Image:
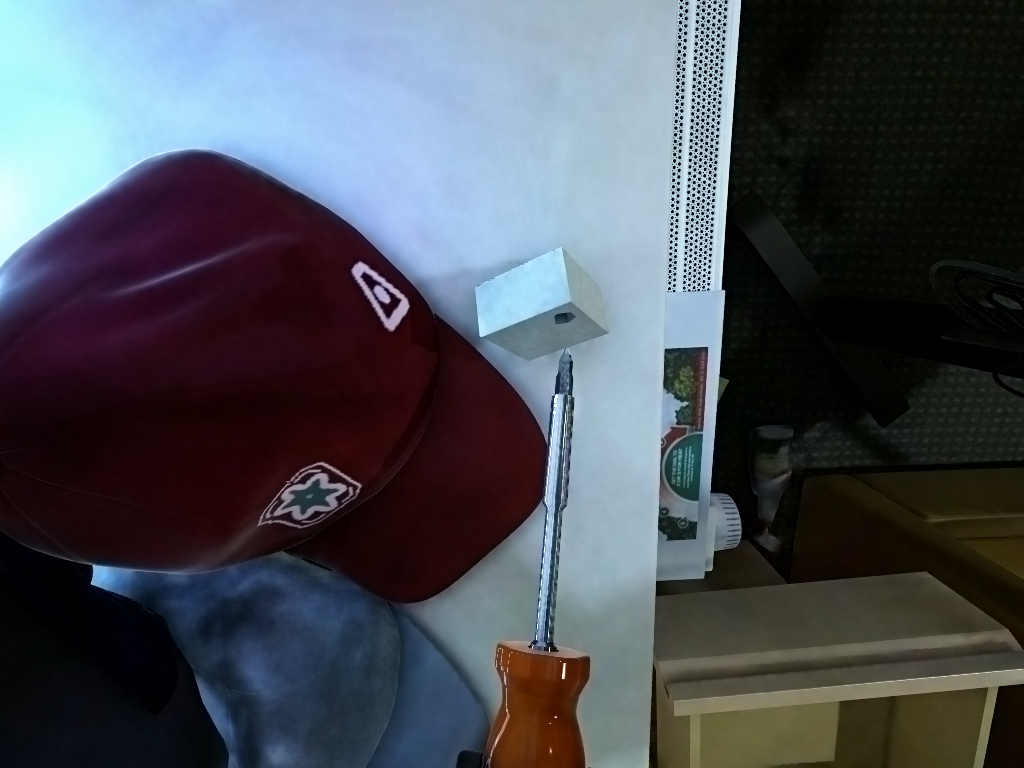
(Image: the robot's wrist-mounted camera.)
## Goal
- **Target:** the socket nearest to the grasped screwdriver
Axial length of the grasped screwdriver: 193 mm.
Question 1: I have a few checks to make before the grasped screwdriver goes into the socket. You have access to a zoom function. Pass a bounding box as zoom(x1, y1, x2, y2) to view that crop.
zoom(490, 290, 630, 430)
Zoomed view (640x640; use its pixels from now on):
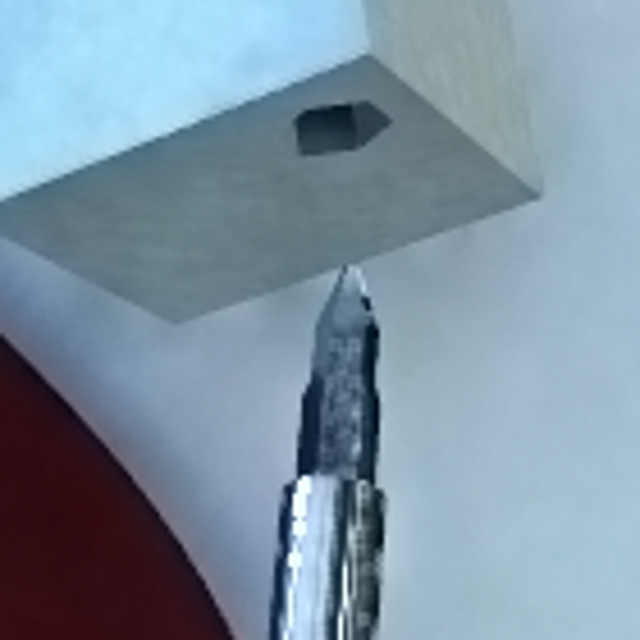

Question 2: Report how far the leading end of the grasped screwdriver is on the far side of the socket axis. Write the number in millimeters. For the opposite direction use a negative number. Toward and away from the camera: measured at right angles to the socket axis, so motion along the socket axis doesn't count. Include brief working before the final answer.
Leading end at [352, 268], socket at [333, 129]
Gap along the axis ≈ 9.7 mm
Pushed straight in, it lands at [335, 170]
Its miss has a component of 40.4 px away from the camera
Scale that way ≈ 4.99 px/mm
Offset = 40.4 / 4.99 = 8.1 mm
So: 8.1

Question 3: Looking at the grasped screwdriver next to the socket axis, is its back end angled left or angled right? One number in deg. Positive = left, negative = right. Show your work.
Leading end at [352, 268]
30 mm back along its center line: [327, 588]
If it were straight, that would be at [405, 593]
The difference has a component of 76.0 px left
At about 12.02 px/mm, that's 76.0 / 12.02 = 6.3 mm
Its back end leans asin(6.3 / 30) = 12° that way, so its leading end points right
So: 12

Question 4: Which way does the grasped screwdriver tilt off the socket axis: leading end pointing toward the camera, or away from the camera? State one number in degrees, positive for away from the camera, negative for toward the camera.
5
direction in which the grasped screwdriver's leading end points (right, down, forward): [0.11, -0.92, 0.38]
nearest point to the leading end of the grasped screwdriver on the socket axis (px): [350, 231]
